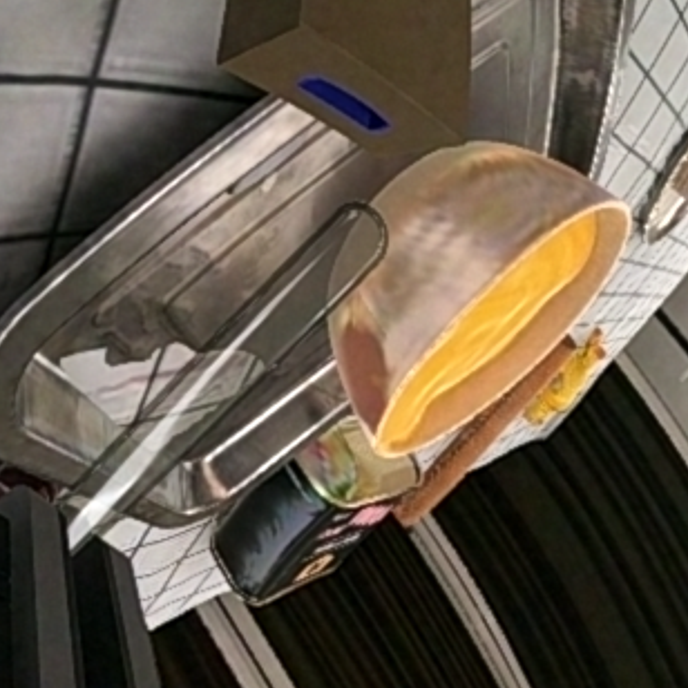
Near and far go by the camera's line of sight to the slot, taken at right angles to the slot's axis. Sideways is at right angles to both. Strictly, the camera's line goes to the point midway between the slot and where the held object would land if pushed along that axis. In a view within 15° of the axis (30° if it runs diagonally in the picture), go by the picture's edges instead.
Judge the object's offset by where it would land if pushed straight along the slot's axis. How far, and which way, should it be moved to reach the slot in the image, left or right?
6.3 mm left
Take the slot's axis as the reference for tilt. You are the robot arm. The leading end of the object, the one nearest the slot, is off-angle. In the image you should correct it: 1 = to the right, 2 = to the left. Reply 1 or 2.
2
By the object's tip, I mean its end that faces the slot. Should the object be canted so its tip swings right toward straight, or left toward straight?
Left
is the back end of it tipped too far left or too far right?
left
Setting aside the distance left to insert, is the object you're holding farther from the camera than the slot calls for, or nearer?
Farther
